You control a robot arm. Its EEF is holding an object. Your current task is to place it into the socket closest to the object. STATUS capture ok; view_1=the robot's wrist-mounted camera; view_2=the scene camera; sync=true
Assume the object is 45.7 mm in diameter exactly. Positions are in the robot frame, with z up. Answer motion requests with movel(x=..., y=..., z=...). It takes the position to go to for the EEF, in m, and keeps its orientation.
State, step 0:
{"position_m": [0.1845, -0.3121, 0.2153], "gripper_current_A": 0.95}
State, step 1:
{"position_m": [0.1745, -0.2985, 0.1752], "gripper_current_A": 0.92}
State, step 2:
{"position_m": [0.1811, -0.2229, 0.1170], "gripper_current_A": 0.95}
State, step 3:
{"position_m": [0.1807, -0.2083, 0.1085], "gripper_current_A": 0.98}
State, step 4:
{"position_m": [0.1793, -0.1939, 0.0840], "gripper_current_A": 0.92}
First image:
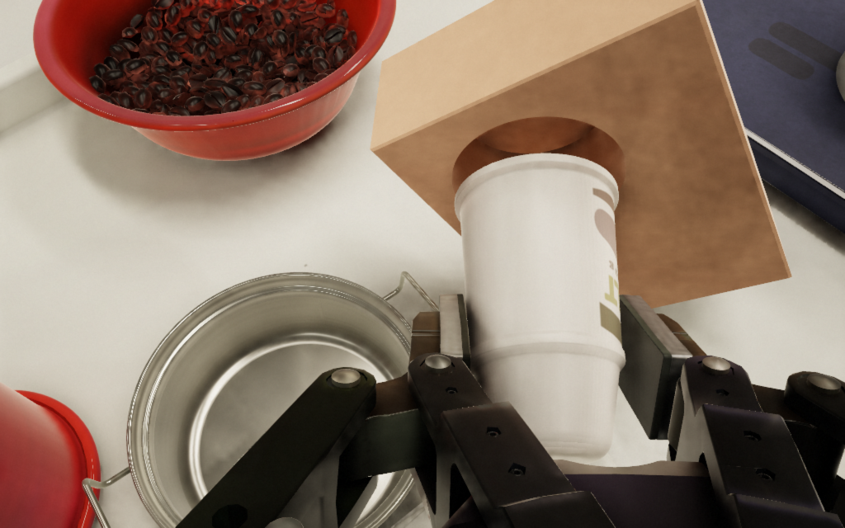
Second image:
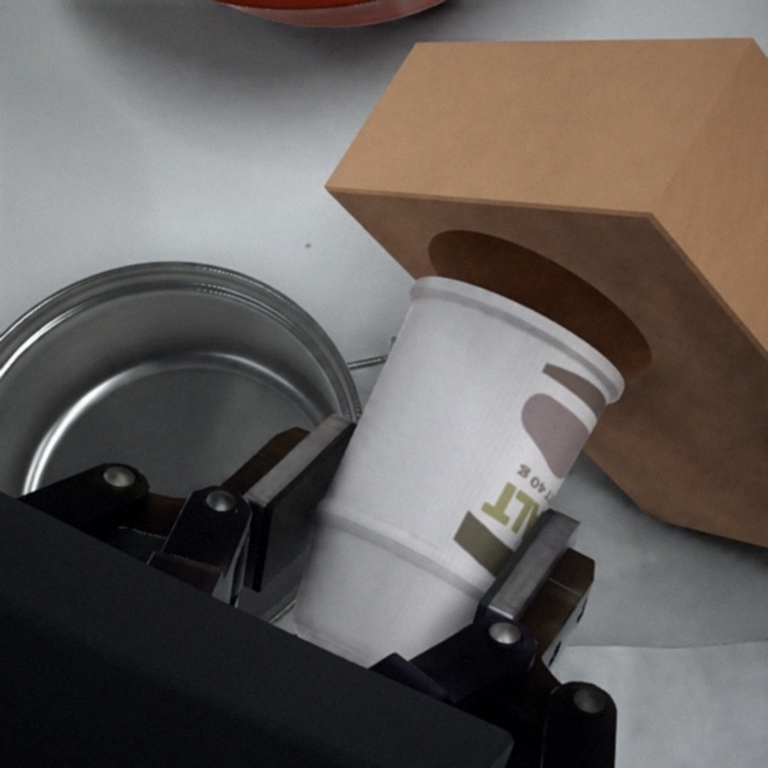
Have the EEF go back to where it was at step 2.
movel(x=0.1811, y=-0.2229, z=0.1170)

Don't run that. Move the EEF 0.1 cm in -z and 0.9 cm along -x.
movel(x=0.1703, y=-0.1939, z=0.0830)
